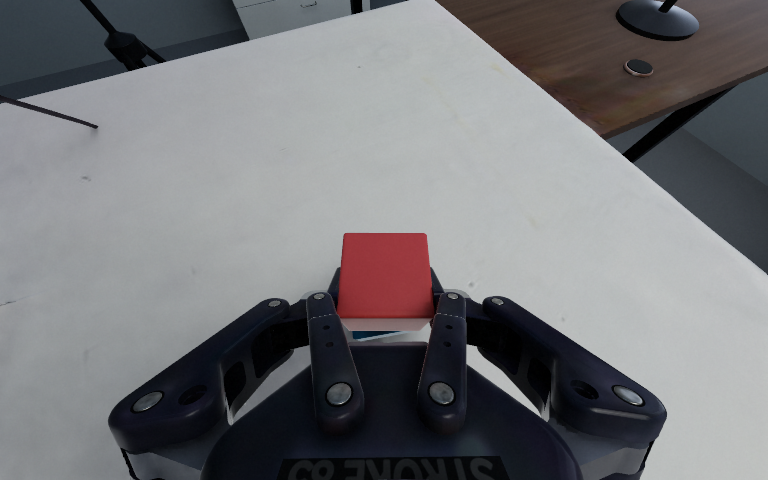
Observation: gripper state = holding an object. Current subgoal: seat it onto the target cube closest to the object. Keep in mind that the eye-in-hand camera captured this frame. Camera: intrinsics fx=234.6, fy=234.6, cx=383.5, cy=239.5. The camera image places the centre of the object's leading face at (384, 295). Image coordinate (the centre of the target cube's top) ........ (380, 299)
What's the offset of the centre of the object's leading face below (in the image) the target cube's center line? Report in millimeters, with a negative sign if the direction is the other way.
-0.8
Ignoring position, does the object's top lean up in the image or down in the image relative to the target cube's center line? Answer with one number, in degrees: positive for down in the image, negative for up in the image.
-4
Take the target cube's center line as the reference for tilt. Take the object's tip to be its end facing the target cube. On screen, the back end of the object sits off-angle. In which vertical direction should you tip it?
Down
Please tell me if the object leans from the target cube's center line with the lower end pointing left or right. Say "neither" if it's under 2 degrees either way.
neither
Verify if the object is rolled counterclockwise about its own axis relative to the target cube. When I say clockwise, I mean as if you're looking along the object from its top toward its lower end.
no
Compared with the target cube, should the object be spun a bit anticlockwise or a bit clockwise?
anticlockwise
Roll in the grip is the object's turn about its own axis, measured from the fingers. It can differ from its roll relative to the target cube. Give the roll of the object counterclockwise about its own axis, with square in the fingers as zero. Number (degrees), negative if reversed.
0
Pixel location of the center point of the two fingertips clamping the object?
(384, 279)
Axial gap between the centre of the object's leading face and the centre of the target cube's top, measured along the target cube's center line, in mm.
Hard to tell from nearly end-on: roughly 8 to 28 mm. A look from the side would settle it.
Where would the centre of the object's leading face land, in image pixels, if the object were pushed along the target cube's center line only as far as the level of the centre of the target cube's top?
(384, 298)
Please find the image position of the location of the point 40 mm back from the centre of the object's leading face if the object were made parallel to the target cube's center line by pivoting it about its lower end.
(384, 281)
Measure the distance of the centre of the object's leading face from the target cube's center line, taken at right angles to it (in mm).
3.1 mm
